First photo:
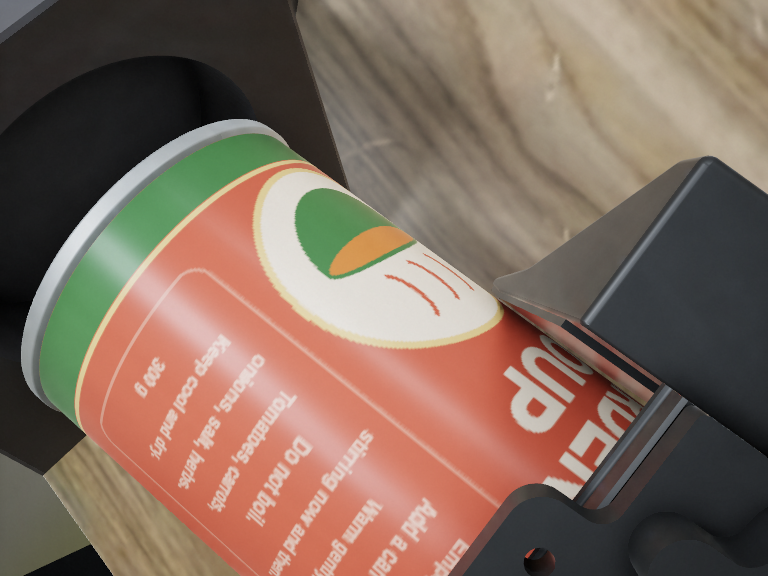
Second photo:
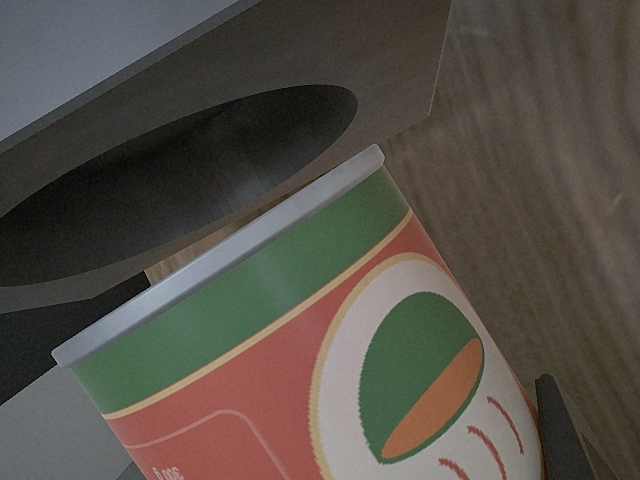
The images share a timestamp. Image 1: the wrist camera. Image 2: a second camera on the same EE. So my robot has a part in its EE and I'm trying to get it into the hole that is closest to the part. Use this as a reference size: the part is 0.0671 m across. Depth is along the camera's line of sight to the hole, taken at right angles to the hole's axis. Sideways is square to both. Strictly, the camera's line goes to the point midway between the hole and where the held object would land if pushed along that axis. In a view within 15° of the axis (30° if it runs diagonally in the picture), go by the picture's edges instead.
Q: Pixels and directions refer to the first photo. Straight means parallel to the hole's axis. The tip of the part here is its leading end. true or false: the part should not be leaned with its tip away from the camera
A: false

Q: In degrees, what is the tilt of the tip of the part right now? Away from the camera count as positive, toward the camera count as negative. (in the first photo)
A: -10.2°

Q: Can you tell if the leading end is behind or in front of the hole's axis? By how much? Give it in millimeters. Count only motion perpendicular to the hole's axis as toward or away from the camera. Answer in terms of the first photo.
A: behind, 7.8 mm

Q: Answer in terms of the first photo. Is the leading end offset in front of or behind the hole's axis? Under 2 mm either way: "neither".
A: behind

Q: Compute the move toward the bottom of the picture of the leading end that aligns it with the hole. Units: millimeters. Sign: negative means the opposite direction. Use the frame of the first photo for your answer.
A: -0.6

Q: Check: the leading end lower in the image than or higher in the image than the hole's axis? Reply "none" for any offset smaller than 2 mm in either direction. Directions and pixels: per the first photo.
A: none

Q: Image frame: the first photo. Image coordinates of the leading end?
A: (168, 267)

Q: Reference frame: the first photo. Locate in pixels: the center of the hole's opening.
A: (123, 221)

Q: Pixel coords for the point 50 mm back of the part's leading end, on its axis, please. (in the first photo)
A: (364, 427)

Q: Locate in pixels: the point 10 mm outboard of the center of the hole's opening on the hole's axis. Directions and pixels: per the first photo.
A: (154, 250)

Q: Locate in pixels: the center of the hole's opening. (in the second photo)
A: (182, 196)

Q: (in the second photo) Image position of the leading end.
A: (220, 242)

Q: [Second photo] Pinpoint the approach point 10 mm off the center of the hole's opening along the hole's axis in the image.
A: (207, 247)

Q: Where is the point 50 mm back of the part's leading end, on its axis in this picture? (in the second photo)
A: (365, 460)

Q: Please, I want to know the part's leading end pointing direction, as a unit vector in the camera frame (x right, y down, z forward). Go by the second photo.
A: [-0.54, -0.84, -0.08]

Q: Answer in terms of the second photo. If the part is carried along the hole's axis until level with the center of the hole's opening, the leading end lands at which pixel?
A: (199, 199)

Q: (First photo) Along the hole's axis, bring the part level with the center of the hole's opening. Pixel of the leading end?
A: (141, 242)

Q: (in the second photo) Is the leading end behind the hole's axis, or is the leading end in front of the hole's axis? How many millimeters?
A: behind, 7.4 mm

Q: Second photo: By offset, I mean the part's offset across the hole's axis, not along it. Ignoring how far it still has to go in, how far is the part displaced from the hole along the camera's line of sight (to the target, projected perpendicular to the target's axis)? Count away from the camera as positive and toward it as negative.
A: +7.4 mm

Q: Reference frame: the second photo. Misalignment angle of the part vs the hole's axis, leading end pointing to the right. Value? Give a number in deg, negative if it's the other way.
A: -7.0
